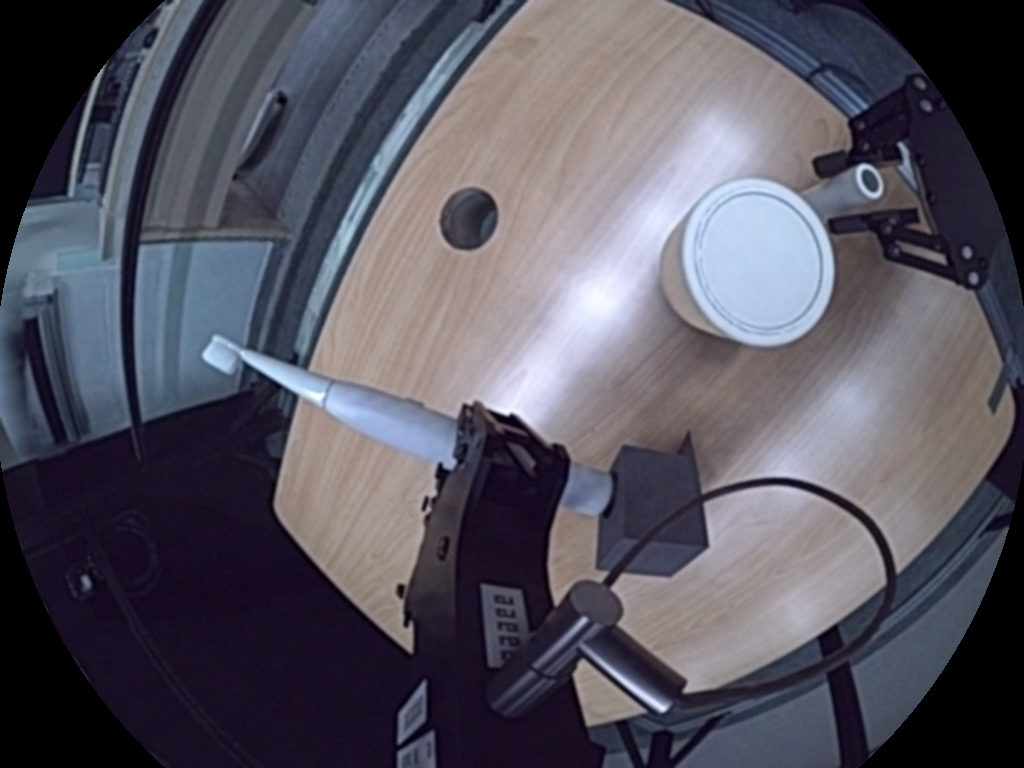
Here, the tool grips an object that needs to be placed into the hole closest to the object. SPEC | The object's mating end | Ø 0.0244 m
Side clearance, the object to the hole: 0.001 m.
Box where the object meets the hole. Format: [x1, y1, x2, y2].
[550, 460, 650, 560]
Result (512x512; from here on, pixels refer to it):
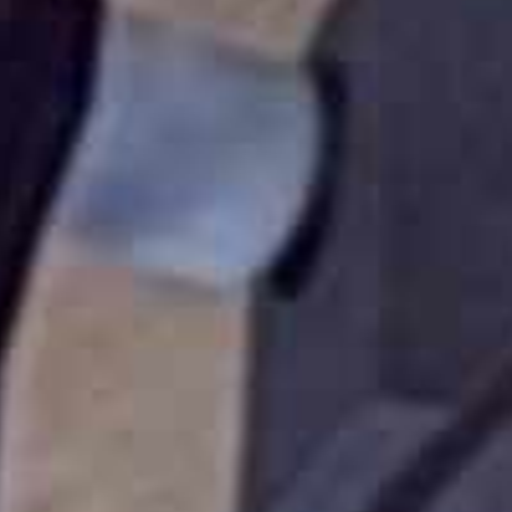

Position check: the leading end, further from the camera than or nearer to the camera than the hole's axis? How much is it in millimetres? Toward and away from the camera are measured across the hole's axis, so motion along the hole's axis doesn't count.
Nearer, 3.9 mm

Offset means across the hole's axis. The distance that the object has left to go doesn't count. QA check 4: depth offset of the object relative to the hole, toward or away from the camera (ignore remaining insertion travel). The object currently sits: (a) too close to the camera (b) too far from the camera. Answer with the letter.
a

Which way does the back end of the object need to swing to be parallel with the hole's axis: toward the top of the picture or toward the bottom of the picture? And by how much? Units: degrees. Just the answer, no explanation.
Down, 6 degrees

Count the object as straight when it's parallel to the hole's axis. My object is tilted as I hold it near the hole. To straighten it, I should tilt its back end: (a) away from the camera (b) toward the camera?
a

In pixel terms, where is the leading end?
[259, 173]

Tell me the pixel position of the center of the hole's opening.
[308, 180]

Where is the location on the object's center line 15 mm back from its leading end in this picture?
[132, 134]

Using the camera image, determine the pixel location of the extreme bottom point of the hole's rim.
[282, 302]

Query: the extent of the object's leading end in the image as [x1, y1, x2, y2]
[198, 62, 325, 286]

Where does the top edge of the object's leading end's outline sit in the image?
[292, 62]

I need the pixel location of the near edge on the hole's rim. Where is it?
[342, 186]

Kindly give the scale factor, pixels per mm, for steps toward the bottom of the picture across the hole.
9.5

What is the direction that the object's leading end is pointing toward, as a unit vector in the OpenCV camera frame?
[0.92, 0.36, 0.15]

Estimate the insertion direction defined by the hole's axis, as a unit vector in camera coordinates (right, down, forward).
[0.98, 0.21, -0.07]

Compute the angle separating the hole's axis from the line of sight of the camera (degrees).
75 degrees

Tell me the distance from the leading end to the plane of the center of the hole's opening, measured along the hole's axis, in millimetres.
6.3 mm

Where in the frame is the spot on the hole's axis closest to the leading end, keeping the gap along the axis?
[251, 170]

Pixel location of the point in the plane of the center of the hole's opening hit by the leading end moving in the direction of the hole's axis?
[317, 183]
